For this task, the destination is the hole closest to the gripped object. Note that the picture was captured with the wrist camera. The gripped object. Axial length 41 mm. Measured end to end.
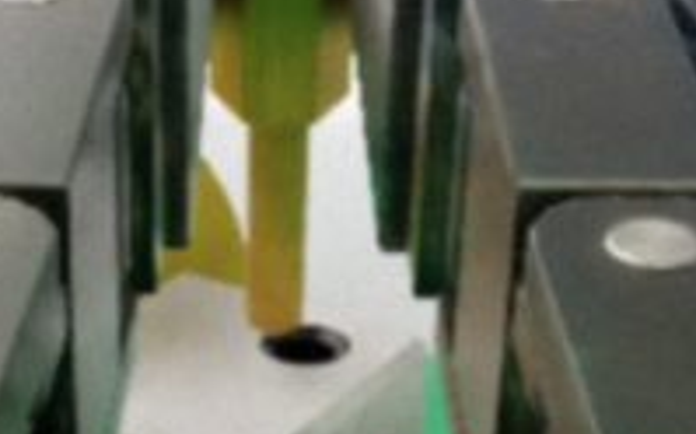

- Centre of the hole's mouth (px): [304, 344]
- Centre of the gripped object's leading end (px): [273, 323]
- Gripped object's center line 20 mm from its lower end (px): [278, 125]
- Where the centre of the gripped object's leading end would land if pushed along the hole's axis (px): [273, 358]
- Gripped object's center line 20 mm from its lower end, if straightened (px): [277, 104]

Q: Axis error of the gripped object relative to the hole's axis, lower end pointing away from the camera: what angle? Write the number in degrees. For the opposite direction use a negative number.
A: 10.9

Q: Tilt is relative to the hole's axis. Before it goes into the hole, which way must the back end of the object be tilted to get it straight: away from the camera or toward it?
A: The back end must be tilted 10.9° away from the camera.

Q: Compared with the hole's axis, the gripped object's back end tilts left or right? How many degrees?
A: 0.4° right

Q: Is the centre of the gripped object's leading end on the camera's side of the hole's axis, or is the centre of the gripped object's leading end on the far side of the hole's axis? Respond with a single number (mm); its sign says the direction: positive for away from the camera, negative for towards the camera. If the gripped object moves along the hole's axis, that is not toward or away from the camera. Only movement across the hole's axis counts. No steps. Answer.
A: -2.7

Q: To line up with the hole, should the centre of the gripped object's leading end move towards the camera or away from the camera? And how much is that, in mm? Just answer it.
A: 2.7 mm away
